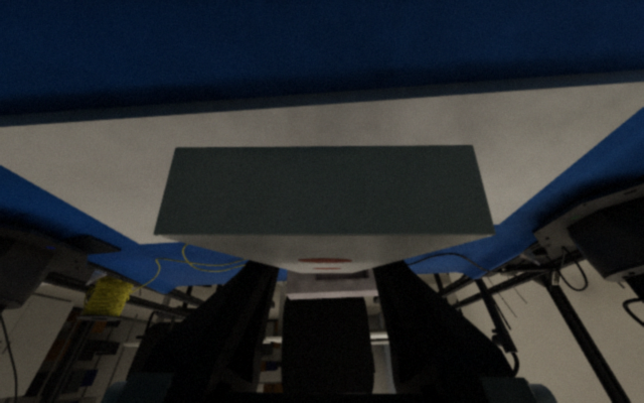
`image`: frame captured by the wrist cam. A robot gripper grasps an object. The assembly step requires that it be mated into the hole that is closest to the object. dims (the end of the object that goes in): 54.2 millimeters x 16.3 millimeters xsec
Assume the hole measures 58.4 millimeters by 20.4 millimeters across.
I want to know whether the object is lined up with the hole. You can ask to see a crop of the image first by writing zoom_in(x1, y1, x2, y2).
zoom_in(200, 110, 410, 320)
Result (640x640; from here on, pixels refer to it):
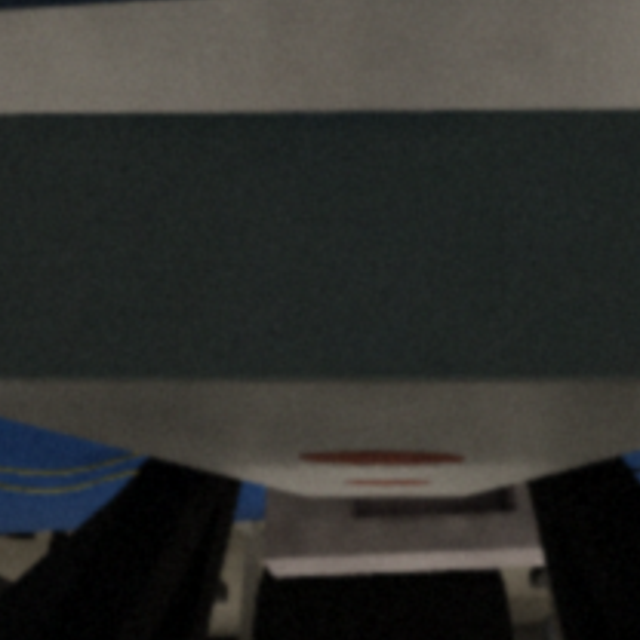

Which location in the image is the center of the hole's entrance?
(431, 486)

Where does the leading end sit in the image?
(385, 473)

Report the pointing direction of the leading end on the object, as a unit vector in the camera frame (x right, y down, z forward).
[0.02, 0.33, 0.94]

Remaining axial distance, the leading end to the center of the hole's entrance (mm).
Can't tell exactly at this size: about 0 to 21 mm. A closer look would help.

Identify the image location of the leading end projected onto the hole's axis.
(431, 482)

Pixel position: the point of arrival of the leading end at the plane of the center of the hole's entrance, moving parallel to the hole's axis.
(385, 477)

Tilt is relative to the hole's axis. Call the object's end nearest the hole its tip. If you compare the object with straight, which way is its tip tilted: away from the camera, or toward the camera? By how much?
Away from the camera, 15 degrees

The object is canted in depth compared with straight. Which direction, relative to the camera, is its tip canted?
Away from the camera

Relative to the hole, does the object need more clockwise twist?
No.

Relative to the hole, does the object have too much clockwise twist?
Yes.

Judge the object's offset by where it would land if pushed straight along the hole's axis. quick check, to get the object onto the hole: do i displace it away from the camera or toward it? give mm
toward the camera, 2.7 mm

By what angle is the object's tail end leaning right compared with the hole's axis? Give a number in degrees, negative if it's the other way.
2

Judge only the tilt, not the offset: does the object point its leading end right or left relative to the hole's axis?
Left
